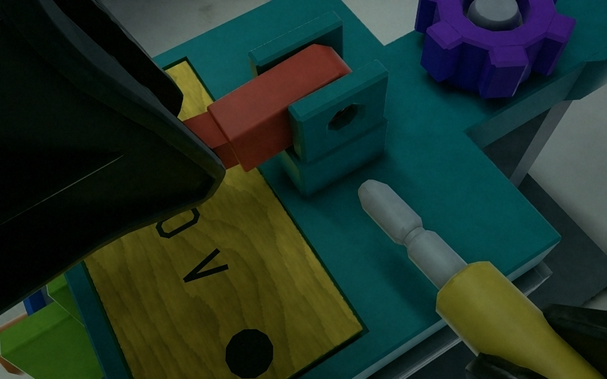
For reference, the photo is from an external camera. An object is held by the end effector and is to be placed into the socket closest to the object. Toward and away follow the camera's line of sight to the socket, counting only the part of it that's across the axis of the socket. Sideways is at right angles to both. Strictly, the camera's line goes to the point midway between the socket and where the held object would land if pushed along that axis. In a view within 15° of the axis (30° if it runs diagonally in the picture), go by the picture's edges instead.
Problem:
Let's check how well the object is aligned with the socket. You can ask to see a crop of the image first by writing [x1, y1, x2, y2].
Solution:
[220, 40, 510, 330]
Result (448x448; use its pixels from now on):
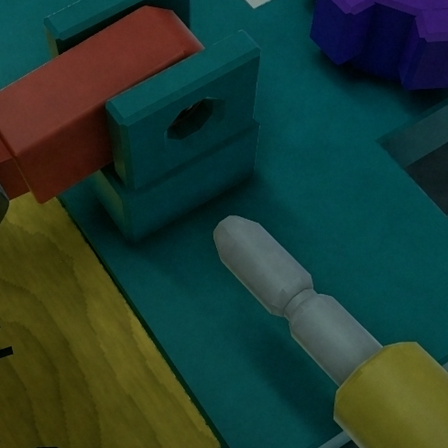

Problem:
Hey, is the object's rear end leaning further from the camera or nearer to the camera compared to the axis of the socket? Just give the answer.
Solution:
nearer

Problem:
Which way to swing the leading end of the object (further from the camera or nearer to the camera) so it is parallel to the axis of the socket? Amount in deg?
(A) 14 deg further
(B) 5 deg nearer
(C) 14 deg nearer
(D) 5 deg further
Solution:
B

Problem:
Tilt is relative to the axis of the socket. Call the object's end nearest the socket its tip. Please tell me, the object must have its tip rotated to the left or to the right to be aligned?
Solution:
To the right.

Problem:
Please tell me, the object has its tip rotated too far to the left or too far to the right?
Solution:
Too far to the left.

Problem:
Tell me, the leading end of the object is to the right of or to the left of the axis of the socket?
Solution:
left

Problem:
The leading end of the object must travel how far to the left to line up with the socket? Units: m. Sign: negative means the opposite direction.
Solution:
-0.006

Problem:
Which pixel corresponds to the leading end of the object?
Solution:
(224, 226)

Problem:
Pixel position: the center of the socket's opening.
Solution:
(194, 124)

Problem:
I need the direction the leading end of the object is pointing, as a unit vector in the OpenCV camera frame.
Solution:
[-0.56, -0.64, 0.52]

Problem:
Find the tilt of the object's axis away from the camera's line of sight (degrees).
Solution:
63 deg

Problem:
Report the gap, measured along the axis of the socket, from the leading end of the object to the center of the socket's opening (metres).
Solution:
0.019 m

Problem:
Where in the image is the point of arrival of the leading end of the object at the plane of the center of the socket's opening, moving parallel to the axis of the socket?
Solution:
(164, 146)

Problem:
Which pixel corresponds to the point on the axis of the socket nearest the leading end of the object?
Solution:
(255, 203)
